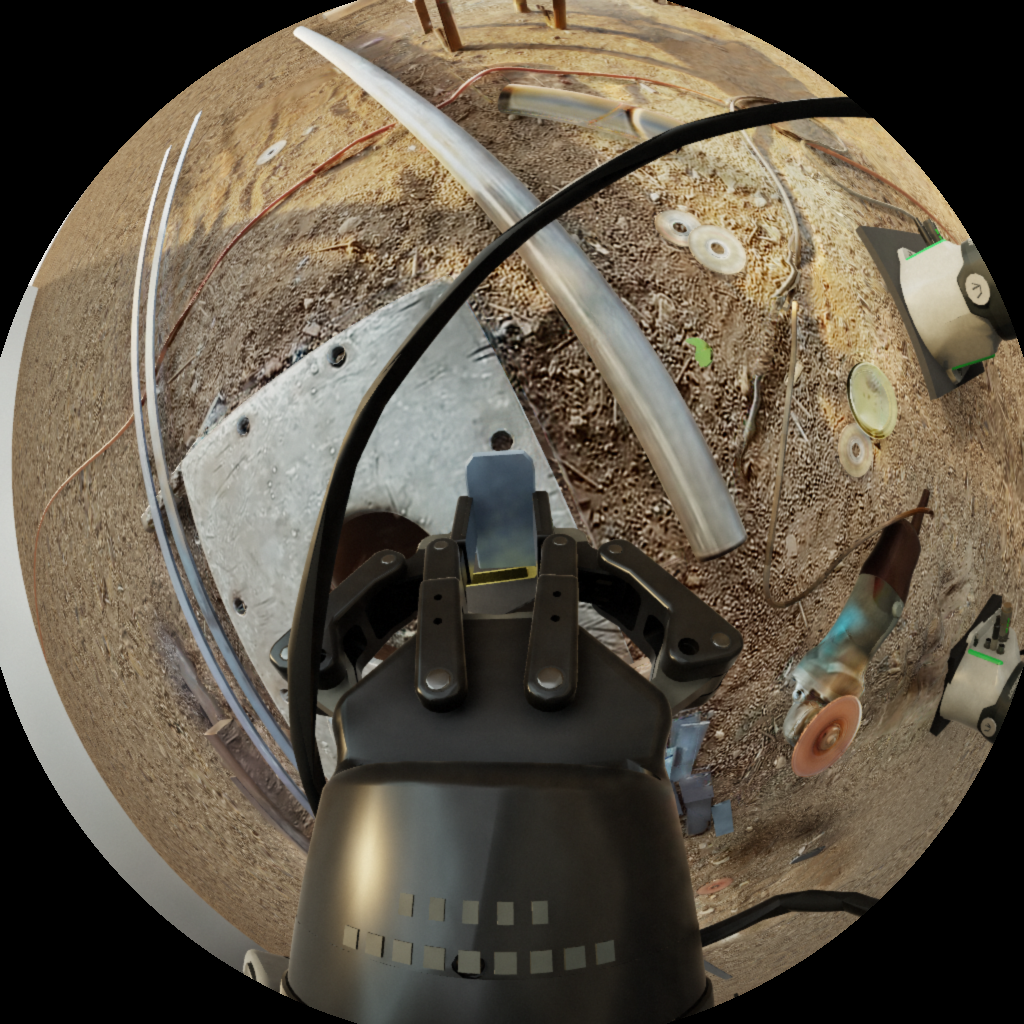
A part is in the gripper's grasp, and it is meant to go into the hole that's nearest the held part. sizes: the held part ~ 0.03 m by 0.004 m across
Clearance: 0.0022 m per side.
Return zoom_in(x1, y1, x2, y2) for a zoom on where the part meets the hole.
zoom_in(410, 400, 620, 610)
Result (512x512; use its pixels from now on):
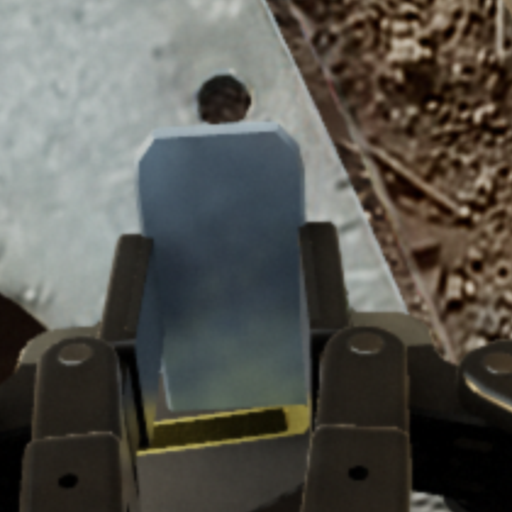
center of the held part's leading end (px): (238, 401)
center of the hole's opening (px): (209, 429)
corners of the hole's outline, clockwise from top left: (134, 427), (288, 406), (290, 431), (130, 452)
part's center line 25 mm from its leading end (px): (230, 307)
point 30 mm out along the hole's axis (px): (180, 313)
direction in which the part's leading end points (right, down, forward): [0.06, 0.82, 0.58]
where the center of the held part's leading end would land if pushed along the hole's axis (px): (243, 422)
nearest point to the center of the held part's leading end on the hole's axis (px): (204, 409)
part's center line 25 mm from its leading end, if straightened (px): (216, 302)

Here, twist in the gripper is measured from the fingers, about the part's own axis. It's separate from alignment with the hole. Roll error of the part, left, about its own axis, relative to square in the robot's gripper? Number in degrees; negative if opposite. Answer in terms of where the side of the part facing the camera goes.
0

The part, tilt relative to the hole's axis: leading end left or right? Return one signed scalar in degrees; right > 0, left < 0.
-5

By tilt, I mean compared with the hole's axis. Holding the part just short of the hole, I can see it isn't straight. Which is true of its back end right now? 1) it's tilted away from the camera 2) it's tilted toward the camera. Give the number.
2

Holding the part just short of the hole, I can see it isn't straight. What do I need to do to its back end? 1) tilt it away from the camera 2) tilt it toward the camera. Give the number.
1

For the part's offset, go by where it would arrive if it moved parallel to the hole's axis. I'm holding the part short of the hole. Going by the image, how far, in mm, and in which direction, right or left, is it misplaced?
7 mm, right

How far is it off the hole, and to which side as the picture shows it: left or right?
7 mm to the right
